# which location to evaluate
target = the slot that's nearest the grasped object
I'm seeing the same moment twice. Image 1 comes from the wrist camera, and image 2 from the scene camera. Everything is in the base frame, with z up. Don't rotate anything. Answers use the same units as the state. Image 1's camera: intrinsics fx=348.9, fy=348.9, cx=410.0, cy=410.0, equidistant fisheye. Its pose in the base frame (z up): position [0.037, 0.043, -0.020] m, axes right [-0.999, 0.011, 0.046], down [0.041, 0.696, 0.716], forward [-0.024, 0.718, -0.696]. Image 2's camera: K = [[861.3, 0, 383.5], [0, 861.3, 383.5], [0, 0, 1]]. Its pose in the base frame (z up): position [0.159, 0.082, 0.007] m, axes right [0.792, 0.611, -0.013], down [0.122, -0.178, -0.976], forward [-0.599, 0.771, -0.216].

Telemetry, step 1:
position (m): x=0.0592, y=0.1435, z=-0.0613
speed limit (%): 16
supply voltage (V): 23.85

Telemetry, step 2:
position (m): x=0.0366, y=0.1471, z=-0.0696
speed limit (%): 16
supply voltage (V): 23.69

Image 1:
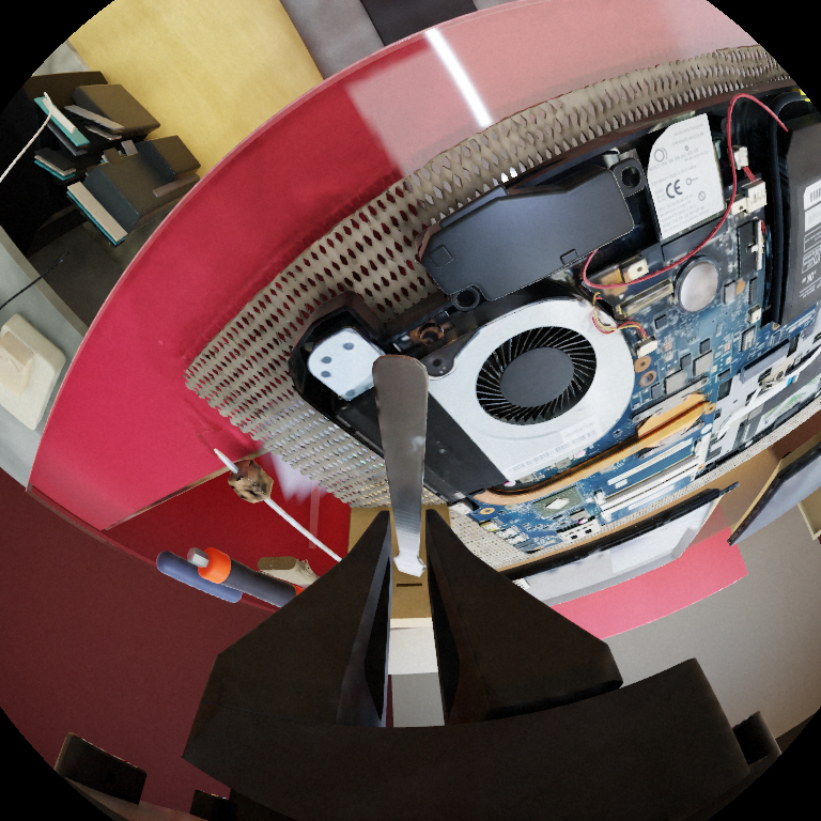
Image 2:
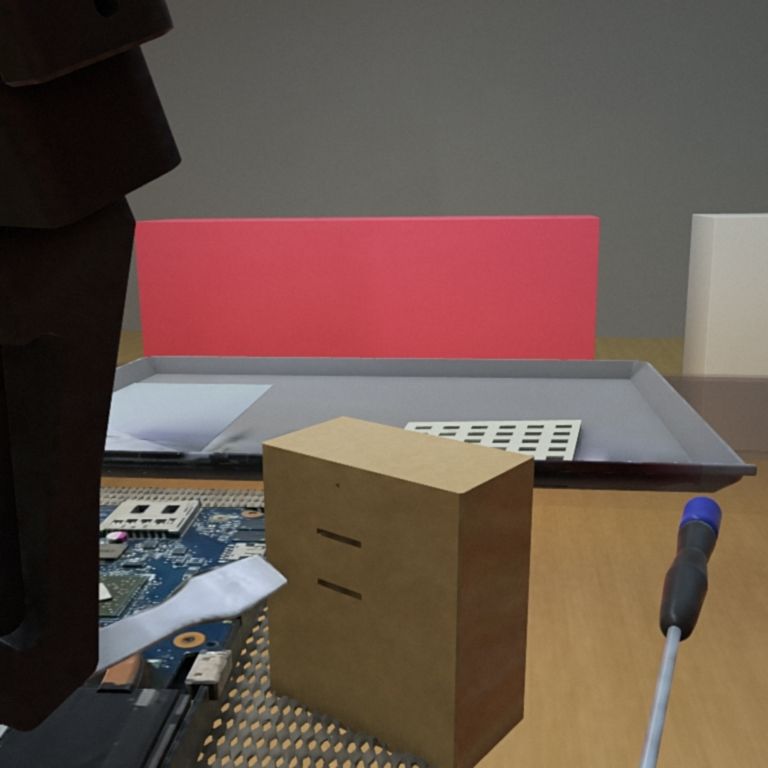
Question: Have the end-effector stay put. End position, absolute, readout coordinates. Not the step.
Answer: x=0.0366, y=0.1471, z=-0.0696
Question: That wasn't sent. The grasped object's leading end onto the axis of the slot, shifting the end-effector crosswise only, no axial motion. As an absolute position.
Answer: x=0.0372, y=0.1471, z=-0.0695
